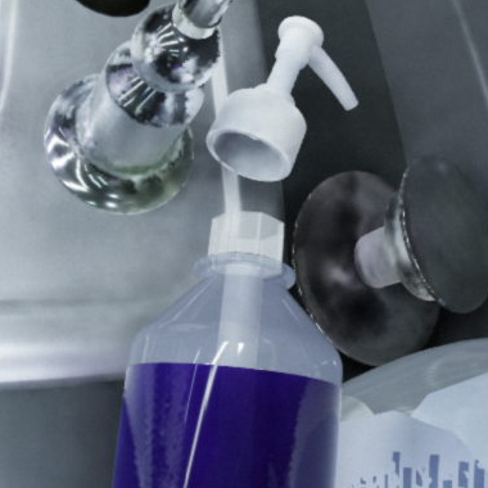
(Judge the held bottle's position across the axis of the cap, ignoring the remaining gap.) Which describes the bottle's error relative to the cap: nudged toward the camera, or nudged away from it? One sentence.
It's nudged toward the camera.
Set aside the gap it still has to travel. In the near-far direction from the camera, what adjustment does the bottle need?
Move it farther from the camera.
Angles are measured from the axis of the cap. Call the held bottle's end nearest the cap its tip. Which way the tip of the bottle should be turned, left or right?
It should be turned to the right.
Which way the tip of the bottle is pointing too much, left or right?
It points too much to the left.
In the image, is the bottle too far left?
No
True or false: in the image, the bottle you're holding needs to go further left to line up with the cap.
True
